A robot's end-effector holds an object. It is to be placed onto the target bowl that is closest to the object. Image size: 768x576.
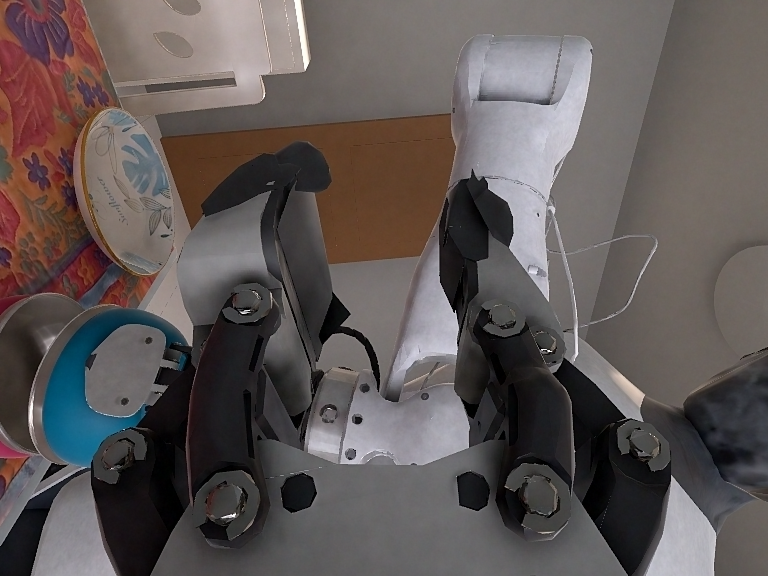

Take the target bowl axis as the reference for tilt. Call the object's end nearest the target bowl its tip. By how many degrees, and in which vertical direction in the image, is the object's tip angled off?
14° up

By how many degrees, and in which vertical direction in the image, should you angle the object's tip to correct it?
14° down

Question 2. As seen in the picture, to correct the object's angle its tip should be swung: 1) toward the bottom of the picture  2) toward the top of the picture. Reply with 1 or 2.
1

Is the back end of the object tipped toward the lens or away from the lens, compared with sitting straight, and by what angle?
Toward the lens, 2°

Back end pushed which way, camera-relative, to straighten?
Away from the camera.

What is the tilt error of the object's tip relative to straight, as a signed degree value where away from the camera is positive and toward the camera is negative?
+2°

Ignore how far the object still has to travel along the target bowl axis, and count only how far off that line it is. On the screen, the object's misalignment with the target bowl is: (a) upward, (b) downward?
(b) downward

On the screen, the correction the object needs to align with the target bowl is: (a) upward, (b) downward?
(a) upward

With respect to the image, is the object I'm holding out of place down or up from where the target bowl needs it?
down

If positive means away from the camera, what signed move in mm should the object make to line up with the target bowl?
-6 mm
